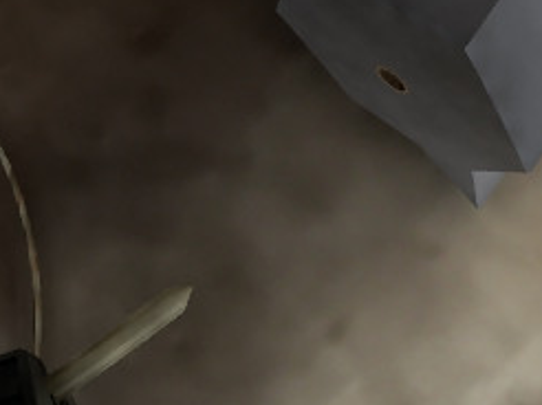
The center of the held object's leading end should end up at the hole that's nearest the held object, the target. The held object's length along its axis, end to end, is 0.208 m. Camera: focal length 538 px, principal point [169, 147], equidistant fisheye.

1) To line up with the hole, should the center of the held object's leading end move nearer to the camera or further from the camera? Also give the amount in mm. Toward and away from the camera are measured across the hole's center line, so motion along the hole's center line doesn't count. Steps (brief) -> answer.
Leading end at [192, 286], hole at [392, 80]
Gap along the axis ≈ 39.4 mm
Pushed straight in, it lands at [382, 62]
Its miss has a component of 7.4 px nearer to the camera
Scale that way ≈ 2.36 px/mm
Offset = 7.4 / 2.36 = 3.1 mm
Answer: 3.1 mm further
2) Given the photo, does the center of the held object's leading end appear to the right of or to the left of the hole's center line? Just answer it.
Left
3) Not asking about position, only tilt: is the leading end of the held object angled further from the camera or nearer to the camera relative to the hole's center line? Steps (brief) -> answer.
If it were straight, the held object would be seen about 101° from end-on
It's seen about 90° from end-on
Its back end leans 101 - 90 = 11° nearer to the camera, so its leading end points further from the camera
Answer: Further
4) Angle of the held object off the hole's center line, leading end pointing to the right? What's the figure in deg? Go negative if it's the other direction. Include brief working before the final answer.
Leading end at [192, 286]
10 mm back along its center line: [133, 331]
If it were straight, that would be at [144, 338]
The difference has a component of 12.6 px to the left
At about 7.41 px/mm, that's 12.6 / 7.41 = 1.7 mm
Its back end leans asin(1.7 / 10) = 10° that way, so its leading end points to the right
Answer: 10
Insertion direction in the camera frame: [0.65, -0.76, -0.03]
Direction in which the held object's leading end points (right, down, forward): [0.79, -0.60, 0.12]
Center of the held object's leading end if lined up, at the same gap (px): [210, 295]
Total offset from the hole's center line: 4.1 mm
